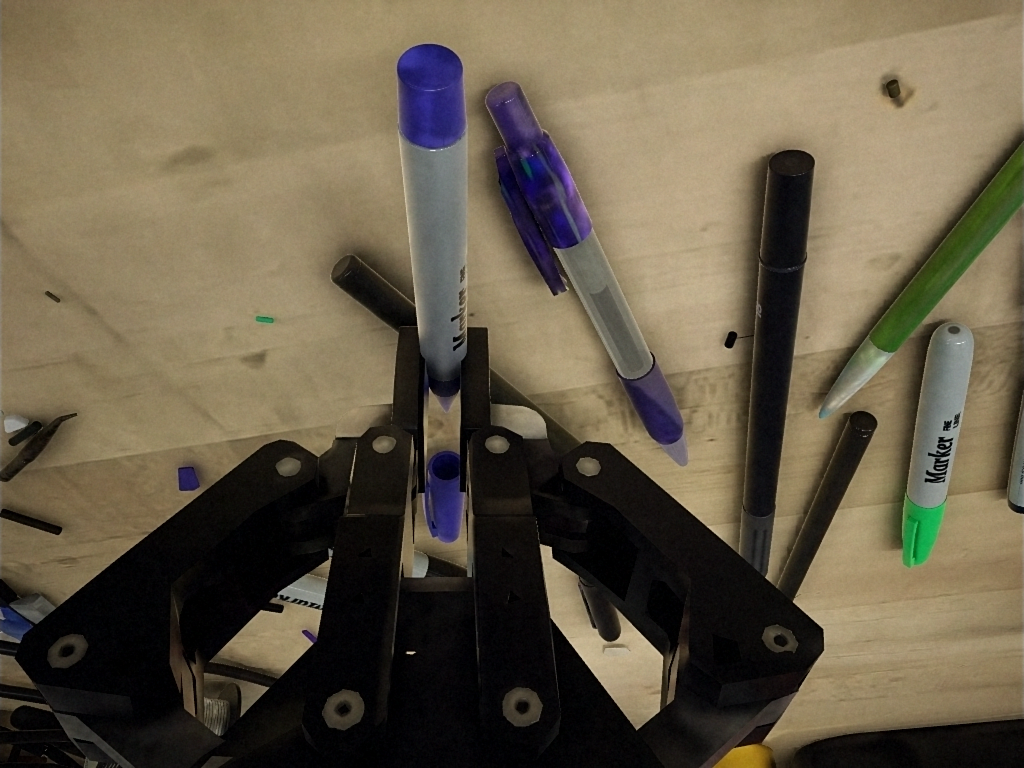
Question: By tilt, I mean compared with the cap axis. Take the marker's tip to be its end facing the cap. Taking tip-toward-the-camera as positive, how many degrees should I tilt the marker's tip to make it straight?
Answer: 10 degrees
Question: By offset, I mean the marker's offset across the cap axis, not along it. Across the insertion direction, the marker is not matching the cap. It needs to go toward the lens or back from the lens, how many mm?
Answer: Toward the lens, 1.9 mm.
